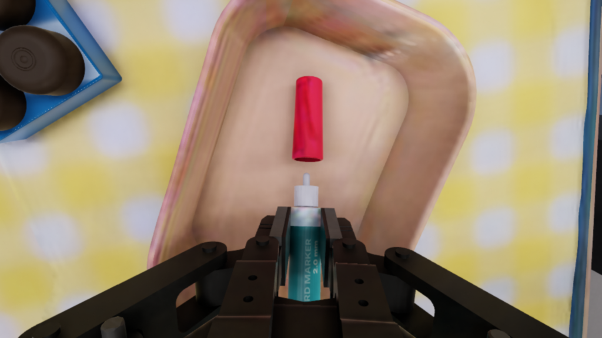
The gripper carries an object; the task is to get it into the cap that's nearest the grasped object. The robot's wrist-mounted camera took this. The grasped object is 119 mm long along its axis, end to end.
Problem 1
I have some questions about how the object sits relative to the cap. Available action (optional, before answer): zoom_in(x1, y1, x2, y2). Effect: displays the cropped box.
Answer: zoom_in(230, 140, 360, 270)
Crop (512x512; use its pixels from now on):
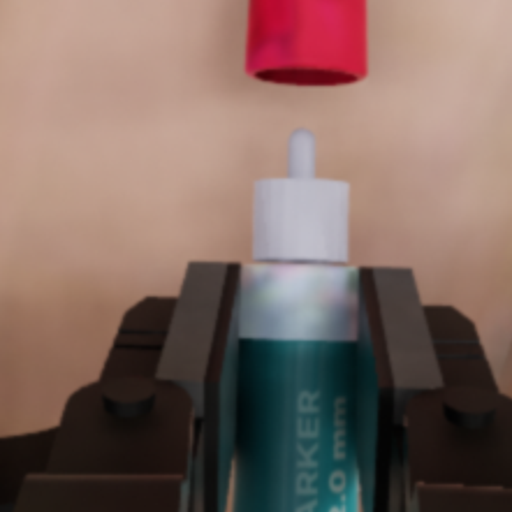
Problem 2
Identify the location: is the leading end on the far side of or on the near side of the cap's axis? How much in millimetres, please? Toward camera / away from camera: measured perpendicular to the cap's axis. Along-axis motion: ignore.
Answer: far side, 1.7 mm
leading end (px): [302, 128]
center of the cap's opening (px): [305, 76]
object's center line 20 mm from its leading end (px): [300, 281]
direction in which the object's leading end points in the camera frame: [0.02, -0.99, 0.15]
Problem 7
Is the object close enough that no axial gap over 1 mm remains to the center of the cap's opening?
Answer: no
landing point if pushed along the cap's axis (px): [303, 78]
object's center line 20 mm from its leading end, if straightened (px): [298, 281]
